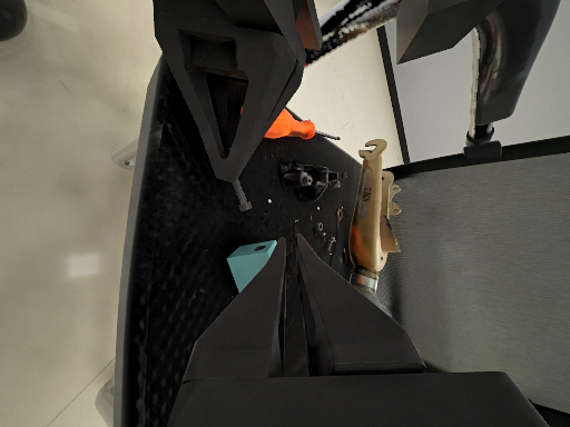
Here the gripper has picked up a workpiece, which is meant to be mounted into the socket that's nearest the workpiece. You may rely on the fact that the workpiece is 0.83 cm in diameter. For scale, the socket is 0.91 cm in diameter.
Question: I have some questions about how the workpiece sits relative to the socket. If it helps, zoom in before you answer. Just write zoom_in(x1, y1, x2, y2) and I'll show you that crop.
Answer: zoom_in(200, 170, 320, 290)
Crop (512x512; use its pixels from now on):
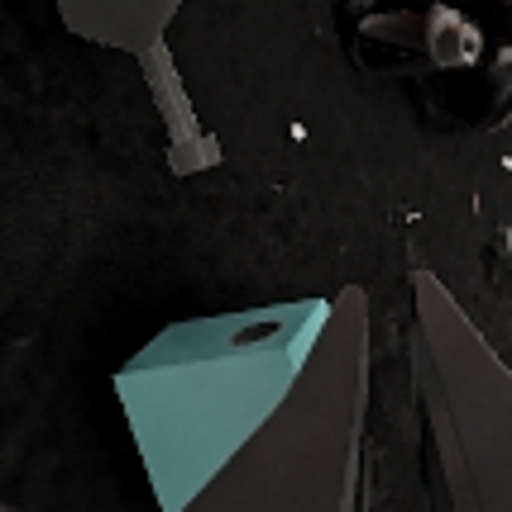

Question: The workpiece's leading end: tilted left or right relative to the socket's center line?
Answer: Right

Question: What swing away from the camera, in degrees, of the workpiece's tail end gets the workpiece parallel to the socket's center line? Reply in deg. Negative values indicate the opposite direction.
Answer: -3

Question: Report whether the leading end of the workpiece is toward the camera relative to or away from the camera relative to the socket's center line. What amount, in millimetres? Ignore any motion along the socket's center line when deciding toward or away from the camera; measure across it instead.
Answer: Hard to tell from this view: somewhere between 8.0 mm toward and 3.0 mm away. A closer look or another angle would help.
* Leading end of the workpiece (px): (200, 170)
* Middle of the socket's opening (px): (256, 332)
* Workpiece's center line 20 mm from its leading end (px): (154, 57)
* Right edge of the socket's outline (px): (280, 323)
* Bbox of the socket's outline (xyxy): [231, 321, 280, 344]
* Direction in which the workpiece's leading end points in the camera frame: [0.34, 0.93, 0.15]
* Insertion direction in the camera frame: [0.27, 0.94, 0.19]
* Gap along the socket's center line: 30.4 mm
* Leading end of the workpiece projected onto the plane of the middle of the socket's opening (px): (254, 333)
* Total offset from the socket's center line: 0.4 mm
